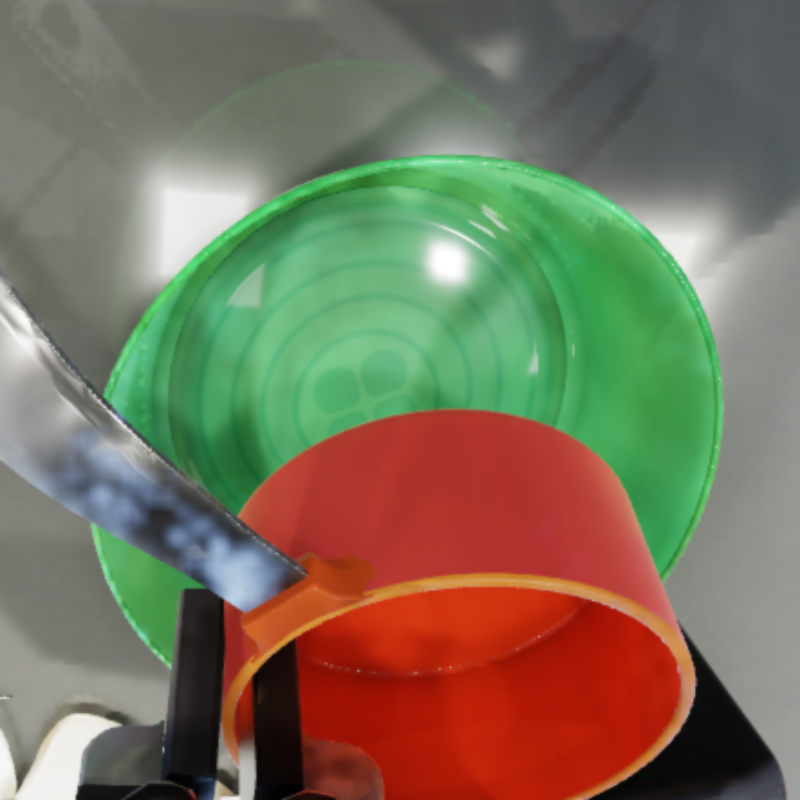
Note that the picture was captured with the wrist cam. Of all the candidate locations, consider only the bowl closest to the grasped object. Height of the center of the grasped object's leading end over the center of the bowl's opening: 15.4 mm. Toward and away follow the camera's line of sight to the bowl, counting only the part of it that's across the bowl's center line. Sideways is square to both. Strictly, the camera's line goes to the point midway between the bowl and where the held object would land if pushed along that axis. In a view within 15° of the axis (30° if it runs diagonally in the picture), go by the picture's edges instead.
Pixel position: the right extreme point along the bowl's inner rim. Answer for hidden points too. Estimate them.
[715, 380]

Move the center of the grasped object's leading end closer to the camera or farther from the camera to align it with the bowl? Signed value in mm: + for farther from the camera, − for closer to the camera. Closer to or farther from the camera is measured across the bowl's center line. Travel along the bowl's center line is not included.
-0.7

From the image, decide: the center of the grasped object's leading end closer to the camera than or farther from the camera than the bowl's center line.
farther

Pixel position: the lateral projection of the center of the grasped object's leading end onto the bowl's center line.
[418, 546]

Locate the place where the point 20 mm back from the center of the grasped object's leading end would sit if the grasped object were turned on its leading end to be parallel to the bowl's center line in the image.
[437, 616]

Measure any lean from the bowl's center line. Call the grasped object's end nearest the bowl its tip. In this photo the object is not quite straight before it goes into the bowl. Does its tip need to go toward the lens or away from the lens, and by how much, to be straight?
Away from the lens, 15°

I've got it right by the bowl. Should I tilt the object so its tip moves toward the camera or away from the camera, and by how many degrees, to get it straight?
Tip away from the camera, 15°

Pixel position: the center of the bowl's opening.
[402, 503]

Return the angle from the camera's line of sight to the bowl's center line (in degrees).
32

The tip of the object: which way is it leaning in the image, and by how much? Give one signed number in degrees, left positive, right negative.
-8°

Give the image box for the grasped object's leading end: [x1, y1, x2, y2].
[226, 402, 612, 658]

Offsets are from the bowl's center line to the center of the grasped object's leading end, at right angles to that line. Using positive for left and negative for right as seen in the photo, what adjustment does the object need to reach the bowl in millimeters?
-1.0 mm

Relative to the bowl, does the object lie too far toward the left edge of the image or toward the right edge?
It lies too far toward the left edge.

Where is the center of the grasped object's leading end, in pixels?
[413, 551]

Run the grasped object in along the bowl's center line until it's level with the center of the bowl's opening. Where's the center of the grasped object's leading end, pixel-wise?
[398, 508]
